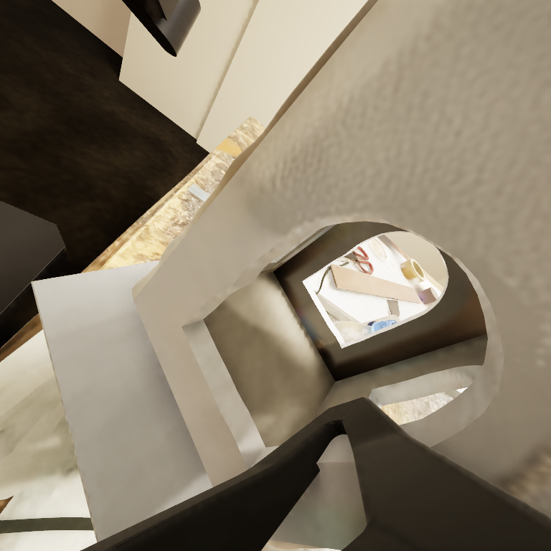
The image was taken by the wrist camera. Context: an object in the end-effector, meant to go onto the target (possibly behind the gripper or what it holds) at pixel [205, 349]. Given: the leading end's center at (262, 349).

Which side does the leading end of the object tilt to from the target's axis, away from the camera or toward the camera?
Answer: Toward

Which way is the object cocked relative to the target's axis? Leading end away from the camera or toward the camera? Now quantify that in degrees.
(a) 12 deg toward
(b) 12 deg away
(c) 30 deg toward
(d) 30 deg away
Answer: a

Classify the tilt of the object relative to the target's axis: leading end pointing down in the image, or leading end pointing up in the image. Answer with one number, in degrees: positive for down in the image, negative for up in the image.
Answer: 2

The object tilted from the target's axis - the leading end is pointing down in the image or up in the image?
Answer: Down

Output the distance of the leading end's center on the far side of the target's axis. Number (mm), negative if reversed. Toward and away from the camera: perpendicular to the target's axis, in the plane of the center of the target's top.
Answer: 18.5

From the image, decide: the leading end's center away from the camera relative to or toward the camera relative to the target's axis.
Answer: Away

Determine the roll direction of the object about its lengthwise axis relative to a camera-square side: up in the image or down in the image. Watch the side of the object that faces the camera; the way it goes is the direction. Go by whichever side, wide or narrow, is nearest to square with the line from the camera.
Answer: Down

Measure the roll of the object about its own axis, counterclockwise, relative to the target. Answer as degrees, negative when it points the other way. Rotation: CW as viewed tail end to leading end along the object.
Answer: 1

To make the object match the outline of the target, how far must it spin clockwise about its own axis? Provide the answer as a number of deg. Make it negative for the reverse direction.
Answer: 1

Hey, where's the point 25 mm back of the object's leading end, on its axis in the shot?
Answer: (296, 333)

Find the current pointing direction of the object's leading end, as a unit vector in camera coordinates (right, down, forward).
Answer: [-0.70, 0.50, 0.51]

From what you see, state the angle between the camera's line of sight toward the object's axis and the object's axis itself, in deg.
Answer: 47 deg

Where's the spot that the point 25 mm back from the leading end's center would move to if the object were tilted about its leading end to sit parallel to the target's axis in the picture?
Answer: (291, 338)

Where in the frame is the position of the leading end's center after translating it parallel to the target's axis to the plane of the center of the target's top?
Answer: (240, 358)
